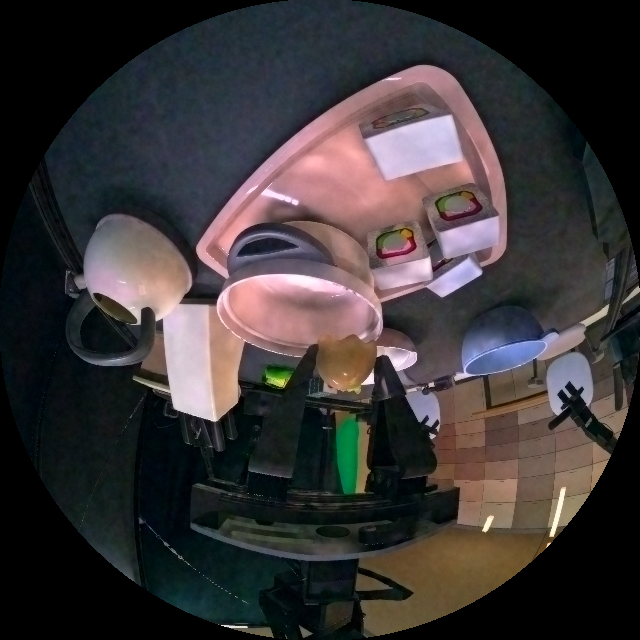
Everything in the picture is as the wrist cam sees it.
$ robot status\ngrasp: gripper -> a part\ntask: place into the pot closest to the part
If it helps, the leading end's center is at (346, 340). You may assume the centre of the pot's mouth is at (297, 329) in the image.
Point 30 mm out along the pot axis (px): (291, 370)
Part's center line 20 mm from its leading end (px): (340, 369)
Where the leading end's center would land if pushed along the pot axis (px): (346, 331)
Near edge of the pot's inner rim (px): (291, 276)
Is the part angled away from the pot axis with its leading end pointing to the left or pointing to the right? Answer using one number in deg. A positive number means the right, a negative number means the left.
7
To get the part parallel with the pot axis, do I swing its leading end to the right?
No
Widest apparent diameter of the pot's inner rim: 163 px
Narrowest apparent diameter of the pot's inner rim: 79 px
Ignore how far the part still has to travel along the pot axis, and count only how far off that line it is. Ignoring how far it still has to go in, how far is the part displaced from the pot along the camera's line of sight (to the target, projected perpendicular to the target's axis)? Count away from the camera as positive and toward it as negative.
-3.3 mm
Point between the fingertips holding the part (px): (347, 349)
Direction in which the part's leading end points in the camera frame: [0.20, -0.88, 0.42]
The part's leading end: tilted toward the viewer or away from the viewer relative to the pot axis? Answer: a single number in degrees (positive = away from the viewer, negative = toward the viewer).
-4
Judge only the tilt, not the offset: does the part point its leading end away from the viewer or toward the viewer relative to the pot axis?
Toward
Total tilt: 8 degrees
